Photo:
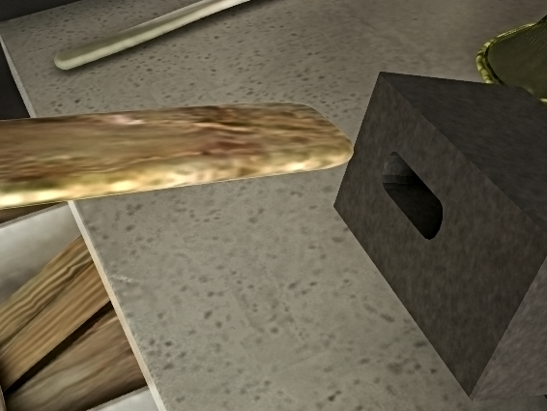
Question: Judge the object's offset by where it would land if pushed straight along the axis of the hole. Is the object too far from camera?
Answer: No

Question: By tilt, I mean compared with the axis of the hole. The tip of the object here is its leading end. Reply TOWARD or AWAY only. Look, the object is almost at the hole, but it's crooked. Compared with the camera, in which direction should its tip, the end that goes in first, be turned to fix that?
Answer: TOWARD

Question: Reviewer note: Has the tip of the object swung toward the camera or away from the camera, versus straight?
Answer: The tip has swung 8.7° away from the camera.

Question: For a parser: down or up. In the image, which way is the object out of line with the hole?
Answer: up

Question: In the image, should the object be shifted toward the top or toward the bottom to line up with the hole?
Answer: Toward the bottom

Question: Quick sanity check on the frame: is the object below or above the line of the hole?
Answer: Above

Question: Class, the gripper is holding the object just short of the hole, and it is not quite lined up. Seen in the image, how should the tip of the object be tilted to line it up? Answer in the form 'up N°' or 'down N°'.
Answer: down 8.6°

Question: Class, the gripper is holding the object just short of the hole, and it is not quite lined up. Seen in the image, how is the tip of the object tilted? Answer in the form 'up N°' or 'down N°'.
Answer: up 8.6°

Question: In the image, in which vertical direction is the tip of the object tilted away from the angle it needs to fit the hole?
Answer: Up
